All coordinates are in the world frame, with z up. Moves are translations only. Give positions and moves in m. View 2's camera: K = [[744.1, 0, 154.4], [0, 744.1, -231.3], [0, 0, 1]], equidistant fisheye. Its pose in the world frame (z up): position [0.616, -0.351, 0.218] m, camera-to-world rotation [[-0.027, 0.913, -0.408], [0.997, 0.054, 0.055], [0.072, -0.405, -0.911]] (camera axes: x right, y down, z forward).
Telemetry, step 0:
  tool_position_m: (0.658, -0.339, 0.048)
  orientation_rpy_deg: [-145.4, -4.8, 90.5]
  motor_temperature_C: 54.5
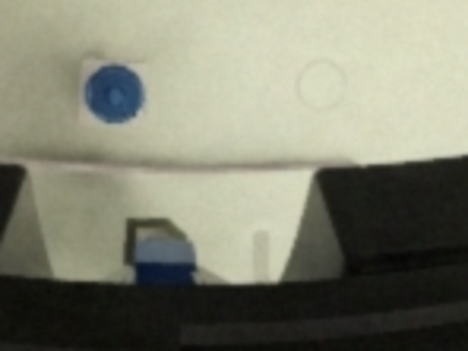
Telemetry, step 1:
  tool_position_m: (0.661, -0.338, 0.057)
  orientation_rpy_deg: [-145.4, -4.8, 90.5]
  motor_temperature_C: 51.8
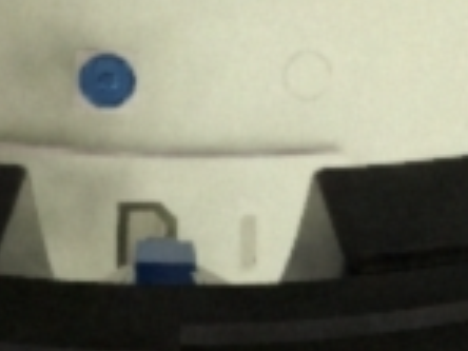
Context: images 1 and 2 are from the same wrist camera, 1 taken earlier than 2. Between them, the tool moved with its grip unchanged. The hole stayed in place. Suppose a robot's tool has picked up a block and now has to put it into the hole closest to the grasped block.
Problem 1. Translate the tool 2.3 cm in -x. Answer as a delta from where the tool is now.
(-0.023, 0.000, 0.000)
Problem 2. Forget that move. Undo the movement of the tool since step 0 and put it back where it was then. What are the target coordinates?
(0.658, -0.339, 0.048)
